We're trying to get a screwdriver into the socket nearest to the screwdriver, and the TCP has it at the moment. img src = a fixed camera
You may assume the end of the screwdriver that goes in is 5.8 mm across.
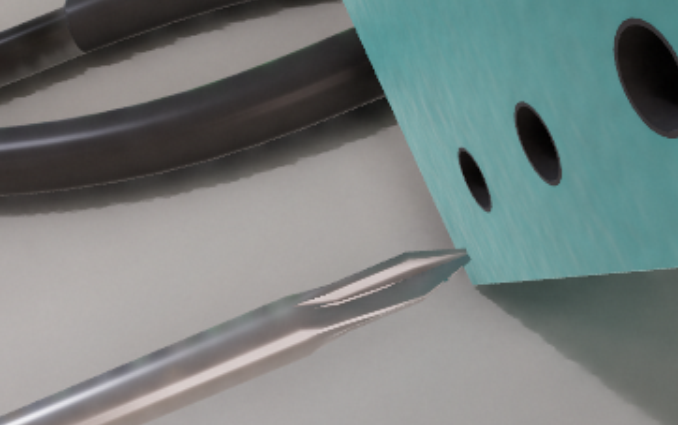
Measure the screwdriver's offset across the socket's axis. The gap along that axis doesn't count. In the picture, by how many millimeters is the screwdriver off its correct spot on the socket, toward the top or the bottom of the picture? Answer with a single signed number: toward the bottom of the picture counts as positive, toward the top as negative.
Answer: +6.4 mm

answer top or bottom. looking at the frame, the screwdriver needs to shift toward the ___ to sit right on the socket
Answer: top

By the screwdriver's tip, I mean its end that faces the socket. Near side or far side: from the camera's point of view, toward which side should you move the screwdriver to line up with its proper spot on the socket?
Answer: Near side
